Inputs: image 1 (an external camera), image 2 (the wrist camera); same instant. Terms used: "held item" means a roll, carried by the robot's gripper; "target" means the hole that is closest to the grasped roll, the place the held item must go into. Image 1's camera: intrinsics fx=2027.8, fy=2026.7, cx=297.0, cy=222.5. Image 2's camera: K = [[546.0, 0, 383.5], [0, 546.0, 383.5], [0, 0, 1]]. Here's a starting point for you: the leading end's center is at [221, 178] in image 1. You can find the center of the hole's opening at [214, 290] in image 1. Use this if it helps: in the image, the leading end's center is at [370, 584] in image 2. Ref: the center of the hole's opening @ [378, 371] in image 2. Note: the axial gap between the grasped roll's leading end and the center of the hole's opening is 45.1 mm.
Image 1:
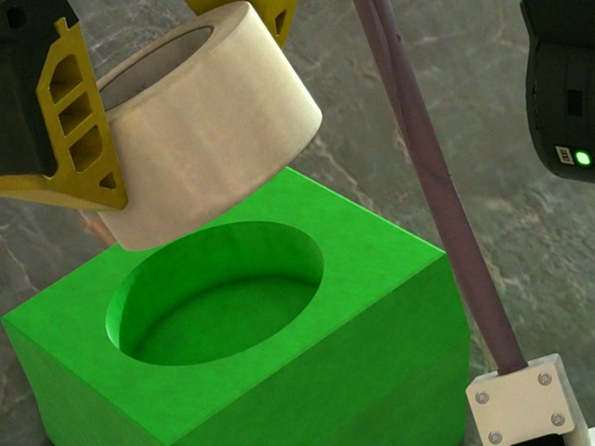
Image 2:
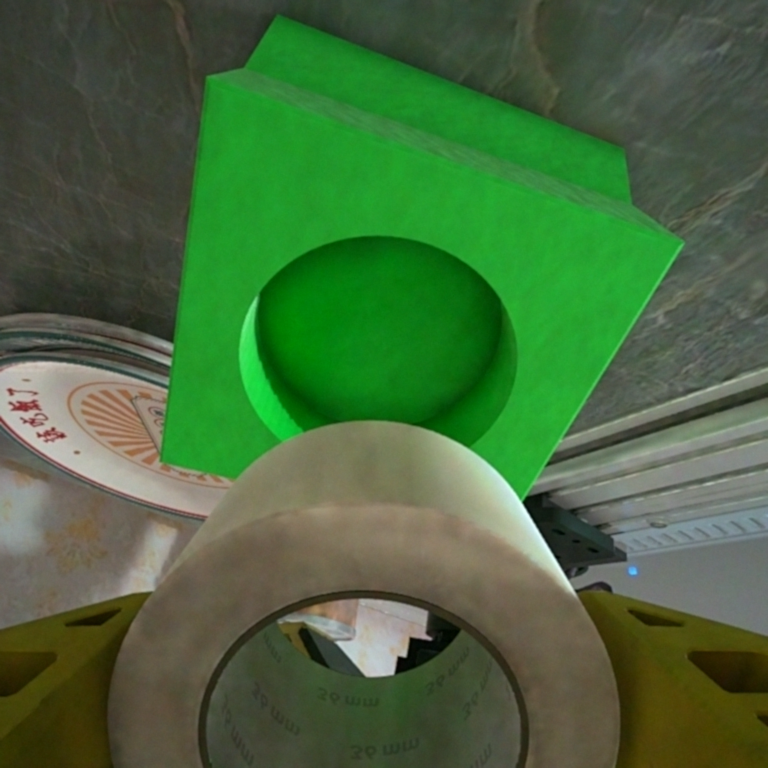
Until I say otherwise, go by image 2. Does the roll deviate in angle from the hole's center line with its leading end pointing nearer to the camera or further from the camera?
Further

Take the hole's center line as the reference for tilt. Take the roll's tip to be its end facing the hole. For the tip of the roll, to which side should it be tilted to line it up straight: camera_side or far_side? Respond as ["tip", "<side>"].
["tip", "camera_side"]

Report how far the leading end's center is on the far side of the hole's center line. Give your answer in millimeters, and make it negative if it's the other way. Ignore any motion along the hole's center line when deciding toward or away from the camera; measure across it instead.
21
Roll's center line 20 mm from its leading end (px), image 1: [181, 120]
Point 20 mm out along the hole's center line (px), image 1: [193, 237]
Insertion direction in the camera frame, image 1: [0.27, 0.79, 0.55]
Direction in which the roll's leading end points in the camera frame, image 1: [0.53, 0.80, 0.28]
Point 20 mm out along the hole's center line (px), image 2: [376, 420]
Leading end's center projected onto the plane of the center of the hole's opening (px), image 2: [376, 439]
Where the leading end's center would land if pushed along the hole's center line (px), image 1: [267, 304]

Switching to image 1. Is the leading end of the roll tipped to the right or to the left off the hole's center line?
Right

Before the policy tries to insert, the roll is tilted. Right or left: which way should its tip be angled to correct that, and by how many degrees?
Left, 13 degrees
